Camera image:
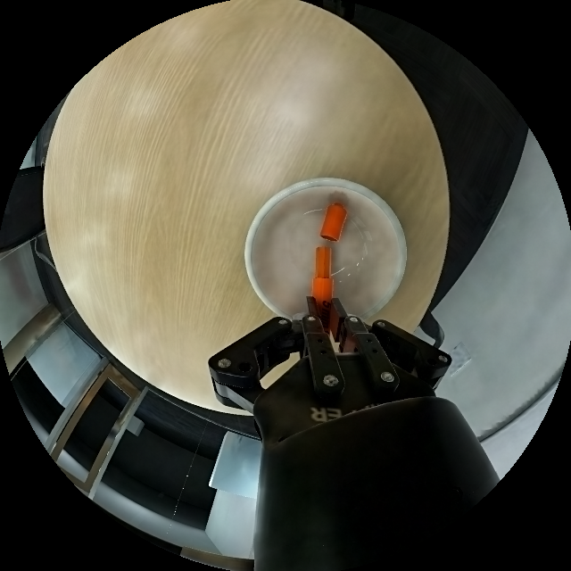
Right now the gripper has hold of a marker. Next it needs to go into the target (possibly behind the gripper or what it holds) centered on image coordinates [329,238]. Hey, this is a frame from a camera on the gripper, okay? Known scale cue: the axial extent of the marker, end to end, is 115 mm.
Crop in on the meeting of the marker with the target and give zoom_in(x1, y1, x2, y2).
zoom_in(270, 210, 370, 310)
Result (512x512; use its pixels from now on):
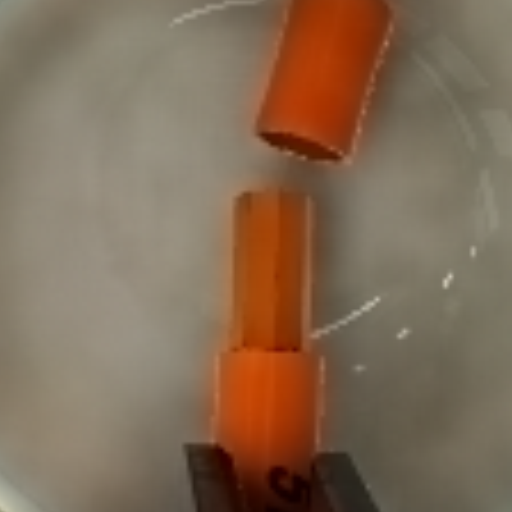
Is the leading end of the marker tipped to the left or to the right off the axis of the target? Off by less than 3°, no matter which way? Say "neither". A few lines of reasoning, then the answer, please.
Leading end at (274, 199)
50 mm back along its center line: (263, 492)
If it were straight, that would be at (184, 475)
The difference has a component of 78.5 px to the right
At about 5.87 px/mm, that's 78.5 / 5.87 = 13.4 mm
Its tail end leans asin(13.4 / 50) = 16° that way, so its leading end points to the left
=> Left
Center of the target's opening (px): (300, 146)
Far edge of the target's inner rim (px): (297, 154)
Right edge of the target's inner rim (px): (343, 160)
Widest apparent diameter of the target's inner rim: 88 px
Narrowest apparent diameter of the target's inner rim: 18 px
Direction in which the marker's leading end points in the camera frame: [0.06, -1.00, 0.06]
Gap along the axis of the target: 9.4 mm
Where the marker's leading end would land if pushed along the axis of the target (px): (289, 148)
